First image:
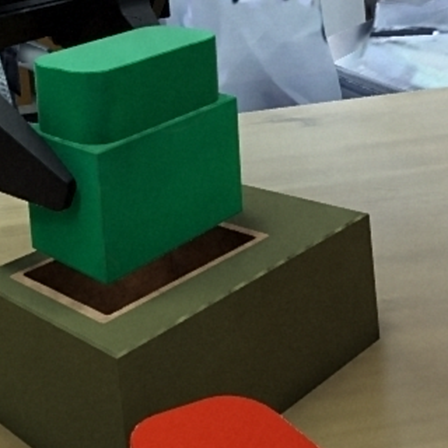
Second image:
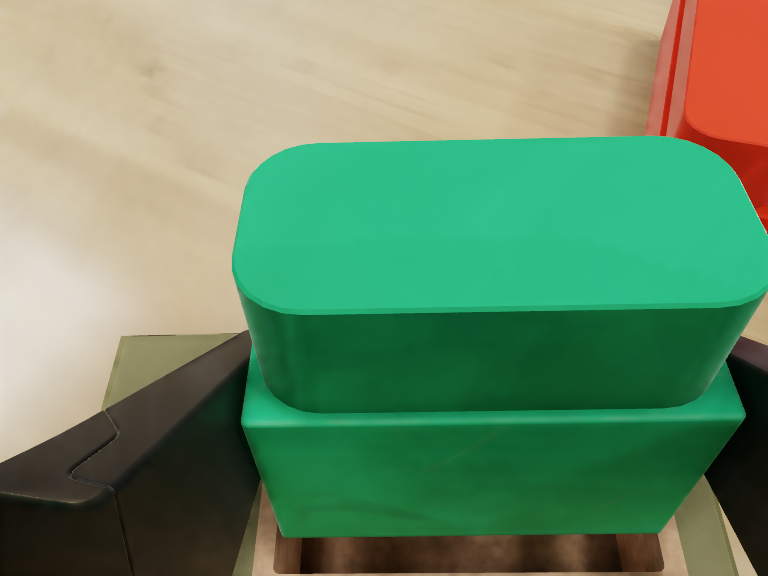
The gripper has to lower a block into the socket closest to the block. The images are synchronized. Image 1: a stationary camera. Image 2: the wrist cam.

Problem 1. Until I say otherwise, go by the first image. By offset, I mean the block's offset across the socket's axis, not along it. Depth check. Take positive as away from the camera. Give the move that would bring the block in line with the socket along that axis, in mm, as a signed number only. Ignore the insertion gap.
+0.8
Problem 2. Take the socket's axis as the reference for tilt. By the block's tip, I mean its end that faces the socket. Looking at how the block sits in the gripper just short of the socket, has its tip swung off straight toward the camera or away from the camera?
Its tip has swung 4° away from the camera.
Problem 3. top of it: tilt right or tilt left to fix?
left
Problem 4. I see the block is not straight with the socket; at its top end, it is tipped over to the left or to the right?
It is tipped to the right.
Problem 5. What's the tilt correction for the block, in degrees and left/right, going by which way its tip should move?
2° right
